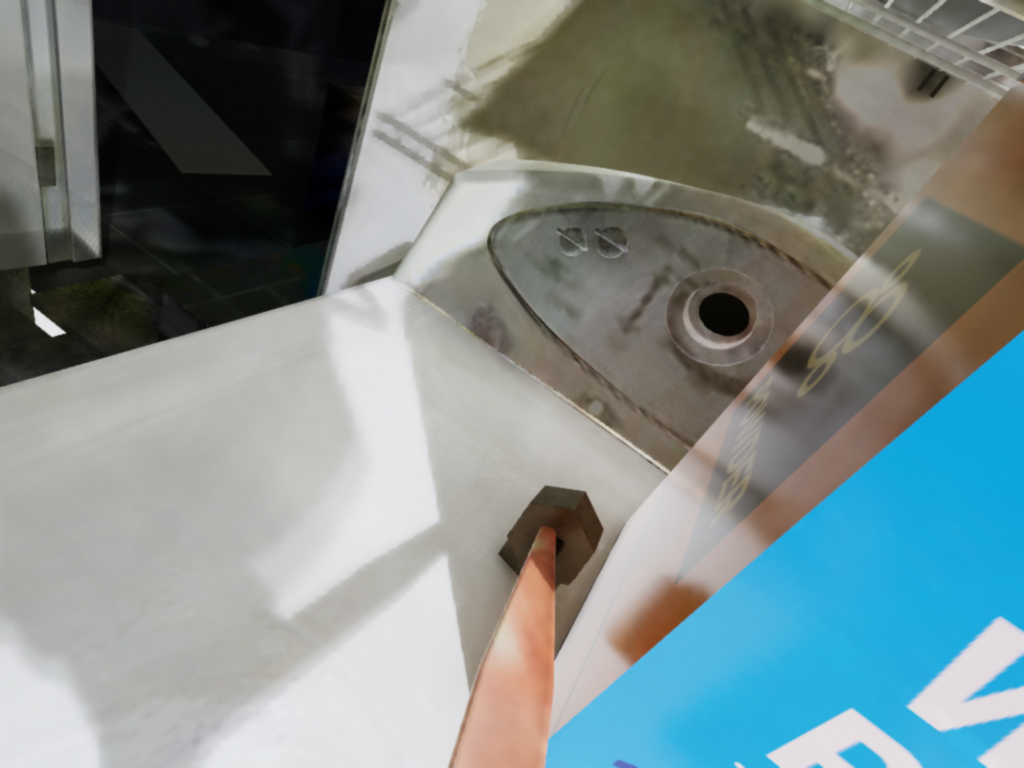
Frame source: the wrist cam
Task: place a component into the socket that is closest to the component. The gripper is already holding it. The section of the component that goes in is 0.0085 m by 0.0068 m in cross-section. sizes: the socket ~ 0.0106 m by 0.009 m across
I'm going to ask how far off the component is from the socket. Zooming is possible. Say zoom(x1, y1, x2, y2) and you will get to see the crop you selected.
zoom(500, 470, 600, 570)
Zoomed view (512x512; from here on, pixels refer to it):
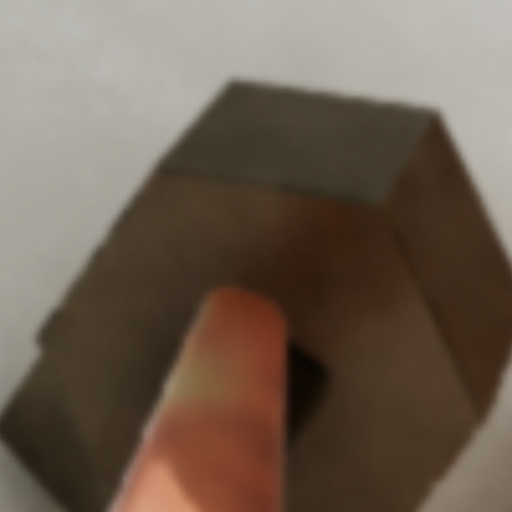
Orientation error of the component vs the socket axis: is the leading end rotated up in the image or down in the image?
Up
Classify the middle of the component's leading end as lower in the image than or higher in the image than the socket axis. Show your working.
Leading end at (238, 326), socket at (253, 380)
Gap along the axis ≈ 2.3 mm
Pushed straight in, it lands at (246, 315)
Its miss has a component of 64.3 px up in the image
Scale that way ≈ 12.75 px/mm
Offset = 64.3 / 12.75 = 5.0 mm
Final answer: Higher
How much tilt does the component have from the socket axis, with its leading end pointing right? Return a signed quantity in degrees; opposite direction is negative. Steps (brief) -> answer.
Leading end at (238, 326)
20 mm back along its center line: (211, 451)
If it were straight, that would be at (168, 433)
The difference has a component of 42.4 px right
At about 14.39 px/mm, that's 42.4 / 14.39 = 2.9 mm
Its rear end leans asin(2.9 / 20) = 8° that way, so its leading end points left
Final answer: -8
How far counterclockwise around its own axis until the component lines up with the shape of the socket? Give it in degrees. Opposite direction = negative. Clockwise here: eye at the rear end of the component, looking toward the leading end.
-15
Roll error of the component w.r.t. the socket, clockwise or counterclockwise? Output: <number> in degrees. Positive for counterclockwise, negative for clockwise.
15
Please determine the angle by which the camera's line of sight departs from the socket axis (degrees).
26
